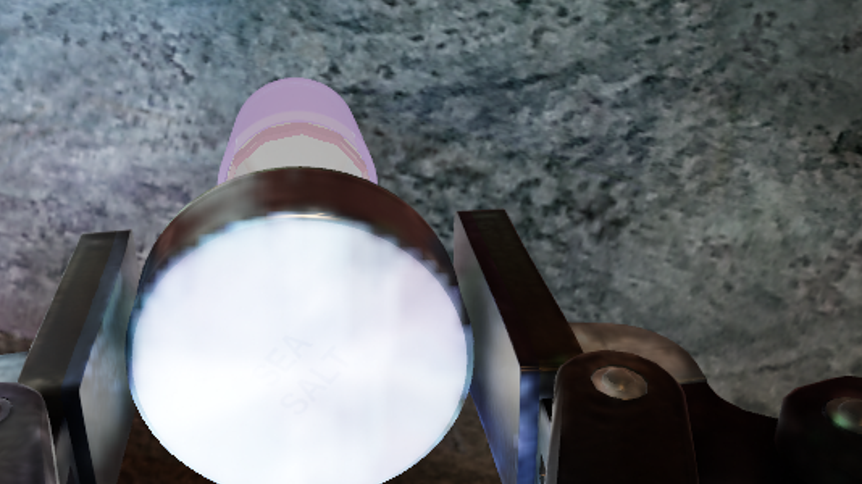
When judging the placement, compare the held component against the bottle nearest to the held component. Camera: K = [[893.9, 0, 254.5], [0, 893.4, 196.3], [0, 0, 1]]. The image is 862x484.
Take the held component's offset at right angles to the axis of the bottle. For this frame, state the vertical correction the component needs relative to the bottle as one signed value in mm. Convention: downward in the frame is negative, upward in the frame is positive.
-11.4 mm
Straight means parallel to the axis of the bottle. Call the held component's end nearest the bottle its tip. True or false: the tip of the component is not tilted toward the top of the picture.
False
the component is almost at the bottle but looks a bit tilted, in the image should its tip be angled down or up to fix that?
its tip should be angled down.
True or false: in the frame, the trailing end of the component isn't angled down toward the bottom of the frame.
False
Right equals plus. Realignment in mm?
1.5 mm
